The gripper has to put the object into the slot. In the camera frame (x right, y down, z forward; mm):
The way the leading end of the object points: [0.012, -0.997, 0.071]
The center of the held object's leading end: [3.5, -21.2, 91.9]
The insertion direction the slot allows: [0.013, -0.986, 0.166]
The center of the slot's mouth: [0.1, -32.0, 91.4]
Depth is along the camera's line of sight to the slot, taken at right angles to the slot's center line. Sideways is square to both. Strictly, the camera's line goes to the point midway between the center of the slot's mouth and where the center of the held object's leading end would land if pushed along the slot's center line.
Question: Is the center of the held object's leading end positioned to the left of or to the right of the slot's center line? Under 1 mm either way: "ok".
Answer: right
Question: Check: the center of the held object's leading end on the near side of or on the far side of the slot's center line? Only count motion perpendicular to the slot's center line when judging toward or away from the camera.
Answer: far side
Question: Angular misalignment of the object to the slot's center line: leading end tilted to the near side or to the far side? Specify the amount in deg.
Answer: near side, 5°
